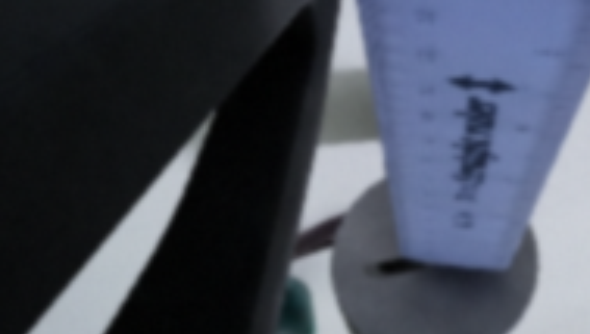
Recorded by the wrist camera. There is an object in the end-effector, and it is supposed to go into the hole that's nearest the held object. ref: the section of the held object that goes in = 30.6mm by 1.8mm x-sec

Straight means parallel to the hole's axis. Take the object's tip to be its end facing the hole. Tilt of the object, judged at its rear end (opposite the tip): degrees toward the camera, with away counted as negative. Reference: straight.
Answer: 6°
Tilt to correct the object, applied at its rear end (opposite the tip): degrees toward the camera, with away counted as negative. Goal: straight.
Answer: -6°
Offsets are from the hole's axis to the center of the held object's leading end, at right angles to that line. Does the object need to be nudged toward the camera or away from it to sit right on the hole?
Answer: Away from it
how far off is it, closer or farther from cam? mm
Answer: closer, 1.6 mm
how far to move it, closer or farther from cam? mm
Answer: farther, 1.6 mm
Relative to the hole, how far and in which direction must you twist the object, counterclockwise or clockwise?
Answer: Twist it 20° counterclockwise.
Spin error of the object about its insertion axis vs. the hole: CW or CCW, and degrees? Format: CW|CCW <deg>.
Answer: CW 20
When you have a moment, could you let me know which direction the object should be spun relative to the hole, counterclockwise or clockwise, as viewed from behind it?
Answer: Counterclockwise
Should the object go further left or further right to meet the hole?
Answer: left
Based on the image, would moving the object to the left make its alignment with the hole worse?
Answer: No
